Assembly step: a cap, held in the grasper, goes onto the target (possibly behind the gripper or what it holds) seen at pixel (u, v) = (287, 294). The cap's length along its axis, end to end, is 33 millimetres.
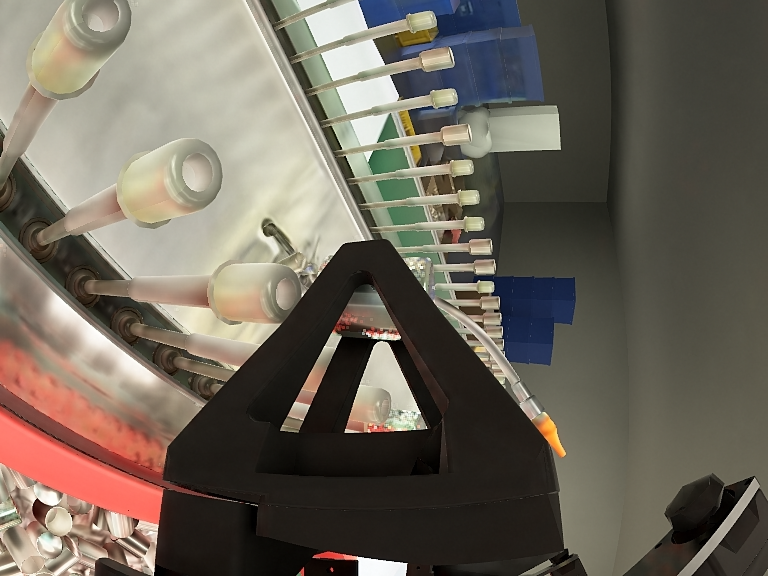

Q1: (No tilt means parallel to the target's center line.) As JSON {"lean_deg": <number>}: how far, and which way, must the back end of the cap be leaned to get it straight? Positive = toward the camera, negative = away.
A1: {"lean_deg": 13}
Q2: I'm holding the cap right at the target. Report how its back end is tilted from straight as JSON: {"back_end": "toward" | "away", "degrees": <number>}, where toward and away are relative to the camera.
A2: {"back_end": "away", "degrees": 13}
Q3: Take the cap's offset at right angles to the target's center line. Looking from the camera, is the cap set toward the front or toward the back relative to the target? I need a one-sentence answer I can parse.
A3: It is set toward the back.
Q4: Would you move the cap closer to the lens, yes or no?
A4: Yes
